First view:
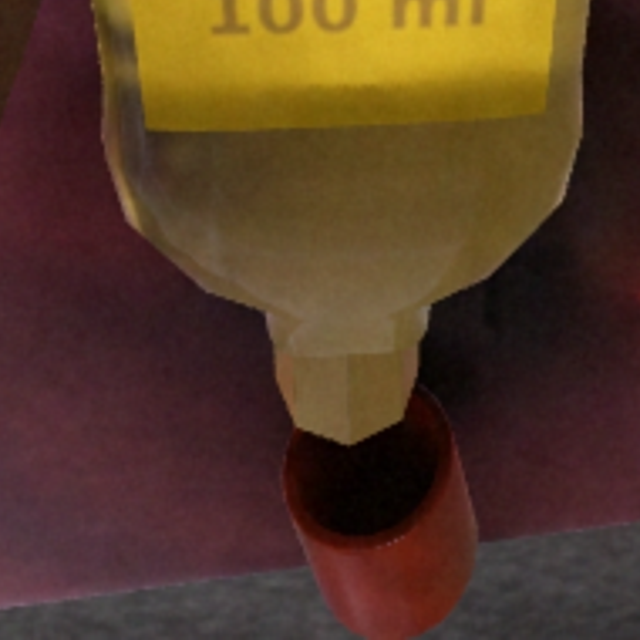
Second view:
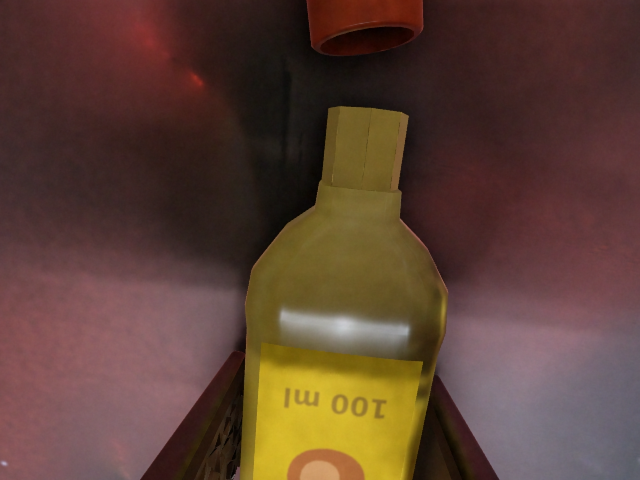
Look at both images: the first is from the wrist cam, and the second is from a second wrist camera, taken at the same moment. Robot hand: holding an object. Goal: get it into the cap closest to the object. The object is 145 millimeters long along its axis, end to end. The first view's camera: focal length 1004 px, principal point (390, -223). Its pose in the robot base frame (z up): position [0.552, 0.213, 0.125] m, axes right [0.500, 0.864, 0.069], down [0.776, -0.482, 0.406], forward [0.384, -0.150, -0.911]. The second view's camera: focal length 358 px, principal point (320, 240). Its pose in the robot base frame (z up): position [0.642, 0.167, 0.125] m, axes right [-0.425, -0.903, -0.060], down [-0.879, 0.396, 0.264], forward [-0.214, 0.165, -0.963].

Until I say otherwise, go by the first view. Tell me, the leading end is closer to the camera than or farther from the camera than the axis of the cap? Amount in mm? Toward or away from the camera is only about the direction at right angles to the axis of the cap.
Farther, 1.3 mm

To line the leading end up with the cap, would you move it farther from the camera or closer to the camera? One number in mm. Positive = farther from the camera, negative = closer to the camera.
-1.3

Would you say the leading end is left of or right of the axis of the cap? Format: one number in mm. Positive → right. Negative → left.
0.8

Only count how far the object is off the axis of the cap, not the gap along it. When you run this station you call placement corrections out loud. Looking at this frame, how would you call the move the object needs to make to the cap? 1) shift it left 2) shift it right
1

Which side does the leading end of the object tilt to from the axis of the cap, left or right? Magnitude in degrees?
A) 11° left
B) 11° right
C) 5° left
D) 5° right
A
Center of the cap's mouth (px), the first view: (365, 453)
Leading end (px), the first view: (347, 373)
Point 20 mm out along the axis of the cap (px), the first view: (328, 339)
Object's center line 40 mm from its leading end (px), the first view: (344, 96)
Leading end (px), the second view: (368, 111)
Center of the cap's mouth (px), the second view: (366, 42)
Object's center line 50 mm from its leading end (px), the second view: (340, 336)
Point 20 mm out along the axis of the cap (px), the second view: (374, 152)
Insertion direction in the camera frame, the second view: [-0.11, -0.96, -0.26]
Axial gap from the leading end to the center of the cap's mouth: 12.1 mm
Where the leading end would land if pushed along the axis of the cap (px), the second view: (363, 44)
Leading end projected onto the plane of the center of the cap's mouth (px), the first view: (368, 439)
